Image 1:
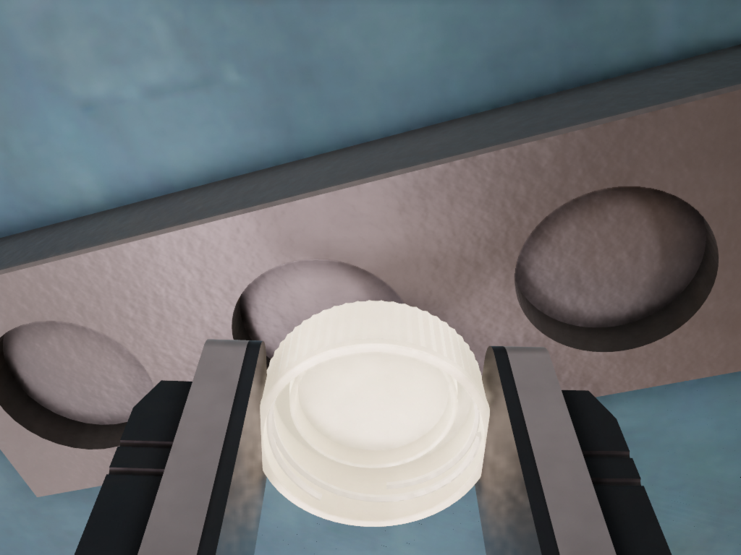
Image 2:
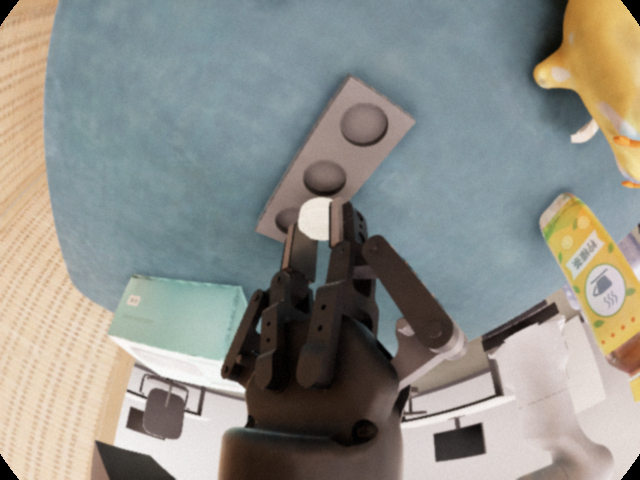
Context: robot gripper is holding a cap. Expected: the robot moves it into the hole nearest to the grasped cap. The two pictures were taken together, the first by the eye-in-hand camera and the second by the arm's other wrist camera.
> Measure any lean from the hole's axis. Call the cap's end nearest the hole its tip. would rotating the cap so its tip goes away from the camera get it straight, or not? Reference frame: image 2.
yes
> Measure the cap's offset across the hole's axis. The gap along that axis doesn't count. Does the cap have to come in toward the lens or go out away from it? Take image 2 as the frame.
in
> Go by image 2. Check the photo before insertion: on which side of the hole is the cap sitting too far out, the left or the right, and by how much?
The left, 1.2 mm
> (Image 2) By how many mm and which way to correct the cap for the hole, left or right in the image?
1.2 mm right
